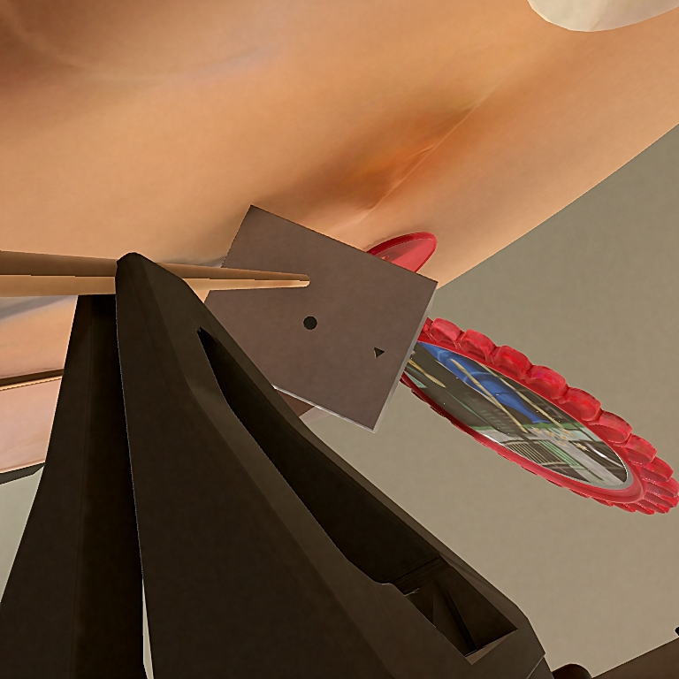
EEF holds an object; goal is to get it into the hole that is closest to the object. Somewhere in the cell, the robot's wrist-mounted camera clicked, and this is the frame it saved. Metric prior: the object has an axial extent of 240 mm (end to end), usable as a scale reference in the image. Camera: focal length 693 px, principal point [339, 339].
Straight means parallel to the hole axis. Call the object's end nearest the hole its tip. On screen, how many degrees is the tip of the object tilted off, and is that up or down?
13°, up
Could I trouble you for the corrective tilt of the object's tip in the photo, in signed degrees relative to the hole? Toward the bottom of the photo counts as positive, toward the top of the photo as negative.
+13°
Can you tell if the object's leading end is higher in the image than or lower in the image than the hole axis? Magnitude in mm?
higher, 8.1 mm
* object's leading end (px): [304, 280]
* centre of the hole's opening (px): [310, 323]
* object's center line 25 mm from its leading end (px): [284, 280]
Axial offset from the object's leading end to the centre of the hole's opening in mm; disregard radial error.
Hard to tell from nearly end-on: roughly 15 to 42 mm. A side view would help.
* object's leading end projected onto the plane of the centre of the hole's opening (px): [315, 301]
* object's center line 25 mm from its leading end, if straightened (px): [293, 259]
